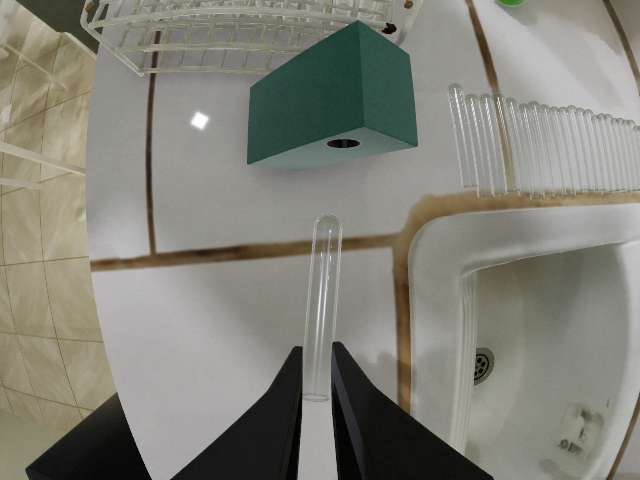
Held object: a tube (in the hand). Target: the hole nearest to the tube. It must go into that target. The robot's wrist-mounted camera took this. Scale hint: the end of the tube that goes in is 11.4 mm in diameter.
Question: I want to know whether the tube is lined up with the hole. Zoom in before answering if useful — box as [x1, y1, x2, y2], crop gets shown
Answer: [160, 90, 410, 340]
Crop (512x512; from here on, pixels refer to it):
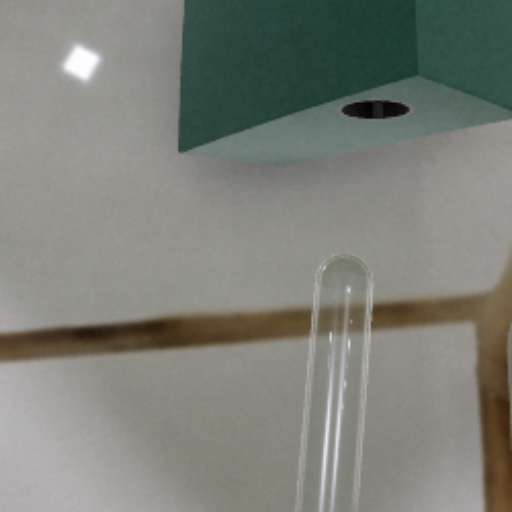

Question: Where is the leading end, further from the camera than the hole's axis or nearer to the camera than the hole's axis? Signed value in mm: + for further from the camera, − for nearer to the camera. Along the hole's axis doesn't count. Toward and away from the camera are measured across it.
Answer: 1.5

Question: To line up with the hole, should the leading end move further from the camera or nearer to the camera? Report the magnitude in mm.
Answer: nearer, 1.5 mm

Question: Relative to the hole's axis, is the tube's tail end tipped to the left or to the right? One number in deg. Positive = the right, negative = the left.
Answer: -4

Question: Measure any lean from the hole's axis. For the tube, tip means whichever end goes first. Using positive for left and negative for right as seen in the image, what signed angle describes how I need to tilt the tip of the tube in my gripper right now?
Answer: 4°

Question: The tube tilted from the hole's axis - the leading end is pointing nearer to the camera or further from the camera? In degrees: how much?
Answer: further, 18°
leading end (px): (346, 255)
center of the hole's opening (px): (375, 110)
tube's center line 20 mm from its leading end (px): (338, 354)
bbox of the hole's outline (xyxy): [341, 100, 409, 118]
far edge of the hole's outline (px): (374, 119)
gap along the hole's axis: 29.1 mm
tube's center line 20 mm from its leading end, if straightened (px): (346, 355)
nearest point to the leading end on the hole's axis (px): (377, 254)
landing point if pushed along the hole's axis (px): (344, 112)
